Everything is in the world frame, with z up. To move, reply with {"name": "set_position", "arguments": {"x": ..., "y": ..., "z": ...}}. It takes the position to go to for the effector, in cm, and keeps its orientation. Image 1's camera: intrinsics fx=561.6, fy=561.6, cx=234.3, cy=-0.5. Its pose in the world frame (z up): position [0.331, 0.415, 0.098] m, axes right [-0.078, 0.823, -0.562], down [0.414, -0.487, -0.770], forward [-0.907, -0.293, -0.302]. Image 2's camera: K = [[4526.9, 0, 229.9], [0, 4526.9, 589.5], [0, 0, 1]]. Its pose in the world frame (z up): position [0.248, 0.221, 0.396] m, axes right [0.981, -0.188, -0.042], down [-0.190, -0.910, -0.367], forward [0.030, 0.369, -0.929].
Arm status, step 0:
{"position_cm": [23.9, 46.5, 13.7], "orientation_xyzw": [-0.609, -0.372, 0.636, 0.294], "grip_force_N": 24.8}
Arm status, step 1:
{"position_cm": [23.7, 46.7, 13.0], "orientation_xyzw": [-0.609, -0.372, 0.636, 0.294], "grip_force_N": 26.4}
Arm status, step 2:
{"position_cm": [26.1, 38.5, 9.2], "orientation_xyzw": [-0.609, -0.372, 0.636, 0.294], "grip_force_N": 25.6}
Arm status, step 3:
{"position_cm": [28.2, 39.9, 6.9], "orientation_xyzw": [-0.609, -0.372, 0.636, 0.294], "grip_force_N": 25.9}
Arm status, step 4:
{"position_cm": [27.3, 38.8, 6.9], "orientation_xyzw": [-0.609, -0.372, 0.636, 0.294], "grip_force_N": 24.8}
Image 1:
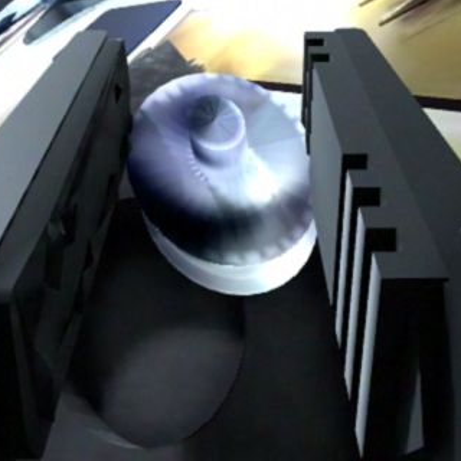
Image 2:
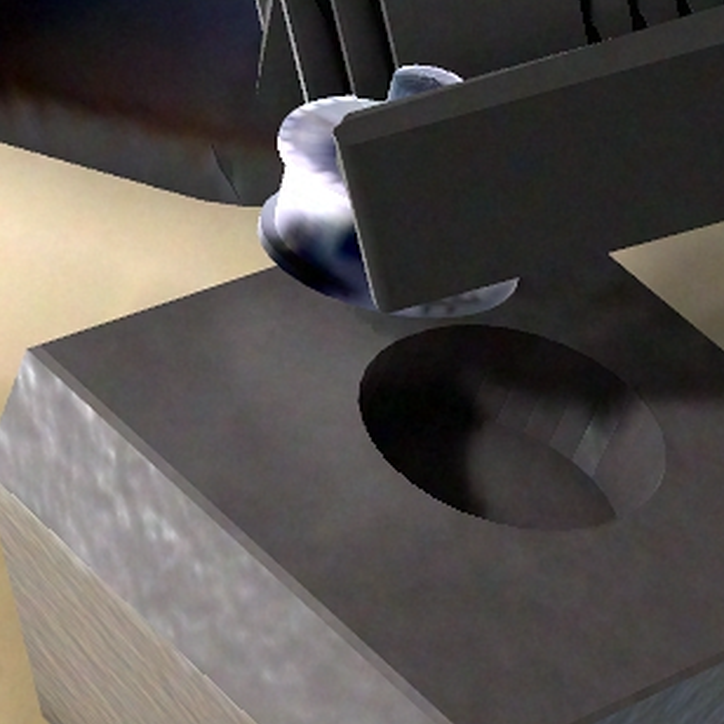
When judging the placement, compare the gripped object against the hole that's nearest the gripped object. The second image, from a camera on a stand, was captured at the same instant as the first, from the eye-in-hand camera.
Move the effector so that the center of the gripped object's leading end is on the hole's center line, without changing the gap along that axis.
{"name": "set_position", "arguments": {"x": 28.3, "y": 37.5, "z": 7.0}}
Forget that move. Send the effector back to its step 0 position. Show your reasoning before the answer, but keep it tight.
Now at [27.3, 38.8, 6.9]
Move by [-3.4, 7.7, 6.8]
x: 27.3 - 3.4 = 23.9
y: 38.8 + 7.7 = 46.5
z: 6.9 + 6.8 = 13.7
=> {"name": "set_position", "arguments": {"x": 23.9, "y": 46.5, "z": 13.7}}
